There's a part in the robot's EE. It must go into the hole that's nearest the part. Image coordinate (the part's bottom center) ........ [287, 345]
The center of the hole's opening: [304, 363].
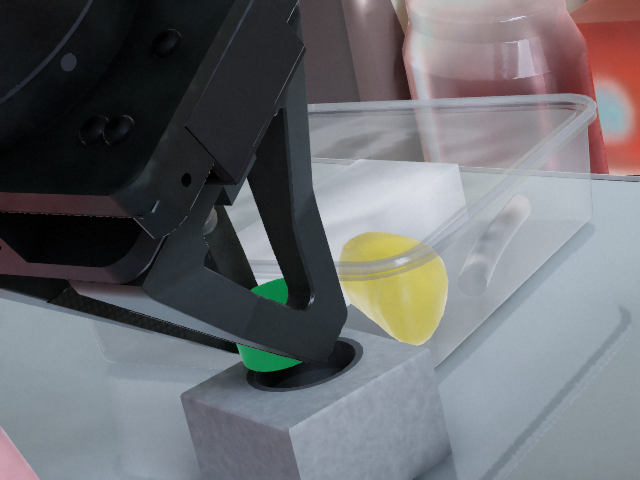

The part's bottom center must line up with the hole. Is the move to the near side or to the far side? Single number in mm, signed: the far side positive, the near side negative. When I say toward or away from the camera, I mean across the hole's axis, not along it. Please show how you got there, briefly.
Bottom at [287, 345], hole at [304, 363]
Gap along the axis ≈ 3.7 mm
Pushed straight in, it lands at [291, 360]
Its miss has a component of 6.3 px to the far side
Scale that way ≈ 1.76 px/mm
Offset = 6.3 / 1.76 = 3.6 mm
Answer: -3.6

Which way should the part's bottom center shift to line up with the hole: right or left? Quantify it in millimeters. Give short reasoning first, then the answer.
Bottom at [287, 345], hole at [304, 363]
Gap along the axis ≈ 3.7 mm
Pushed straight in, it lands at [291, 360]
Its miss has a component of 12.4 px left
Scale that way ≈ 4.44 px/mm
Offset = 12.4 / 4.44 = 2.8 mm
Answer: right, 2.8 mm

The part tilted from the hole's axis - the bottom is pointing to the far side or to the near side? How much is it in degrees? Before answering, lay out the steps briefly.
If it were straight, the part would be seen about 67° from end-on
It's seen about 63° from end-on
Its rear end leans 67 - 63 = 4° to the near side, so its bottom points to the far side
Answer: far side, 4°

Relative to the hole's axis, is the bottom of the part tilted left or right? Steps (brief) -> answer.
Bottom at [287, 345]
10 mm back along its center line: [274, 308]
If it were straight, that would be at [277, 305]
The difference has a component of 4.1 px left
At about 4.47 px/mm, that's 4.1 / 4.47 = 0.9 mm
Its rear end leans asin(0.9 / 10) = 5° that way, so its bottom points right
Answer: right
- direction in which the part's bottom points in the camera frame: [0.29, 0.87, 0.40]
